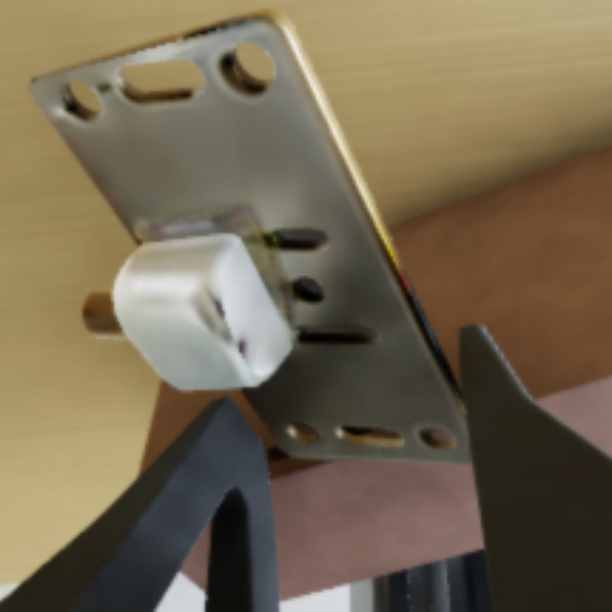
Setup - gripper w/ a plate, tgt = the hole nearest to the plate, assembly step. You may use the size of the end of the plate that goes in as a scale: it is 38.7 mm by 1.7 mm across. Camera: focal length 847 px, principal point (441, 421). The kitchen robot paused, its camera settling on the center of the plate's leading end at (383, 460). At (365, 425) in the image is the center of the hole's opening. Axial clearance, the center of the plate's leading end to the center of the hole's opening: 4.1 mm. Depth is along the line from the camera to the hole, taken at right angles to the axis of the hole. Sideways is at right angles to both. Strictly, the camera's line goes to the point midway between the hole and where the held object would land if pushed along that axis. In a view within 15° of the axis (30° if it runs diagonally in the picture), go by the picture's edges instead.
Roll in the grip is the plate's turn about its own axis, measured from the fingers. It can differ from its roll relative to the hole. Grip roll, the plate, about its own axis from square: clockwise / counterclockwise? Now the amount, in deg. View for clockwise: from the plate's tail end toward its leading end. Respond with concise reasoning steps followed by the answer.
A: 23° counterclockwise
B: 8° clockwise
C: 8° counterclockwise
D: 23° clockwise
Across its leading end, its midline runs from (293, 455) to (483, 466)
Square in the fingers, that would run from (283, 489) to (486, 431)
So it's rolled about 23° clockwise
Answer: D
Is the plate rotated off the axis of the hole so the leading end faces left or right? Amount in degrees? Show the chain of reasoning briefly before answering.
Leading end at (383, 460)
50 mm back along its center line: (243, 216)
If it were straight, that would be at (218, 230)
The difference has a component of 28.0 px right
At about 7.97 px/mm, that's 28.0 / 7.97 = 3.5 mm
Its tail end leans asin(3.5 / 50) = 4° that way, so its leading end points left
Answer: Left, 4°
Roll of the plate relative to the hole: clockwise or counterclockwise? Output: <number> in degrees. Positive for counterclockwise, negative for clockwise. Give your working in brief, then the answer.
Across its leading end, its midline runs from (293, 455) to (483, 466)
Matched to the hole, that would run from (284, 485) to (486, 434)
So it's rolled about 21° clockwise
Answer: -21
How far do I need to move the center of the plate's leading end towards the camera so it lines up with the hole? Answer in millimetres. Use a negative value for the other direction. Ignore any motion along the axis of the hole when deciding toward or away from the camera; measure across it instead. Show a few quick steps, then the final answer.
Leading end at (383, 460), hole at (365, 425)
Gap along the axis ≈ 4.1 mm
Pushed straight in, it lands at (392, 474)
Its miss has a component of 55.8 px closer to the camera
Scale that way ≈ 3.93 px/mm
Offset = 55.8 / 3.93 = 14.2 mm
Answer: -14.2
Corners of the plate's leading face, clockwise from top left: (294, 451), (484, 462), (481, 470), (291, 459)
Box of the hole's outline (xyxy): [265, 385, 471, 464]
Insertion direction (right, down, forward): [0.36, 0.61, 0.70]
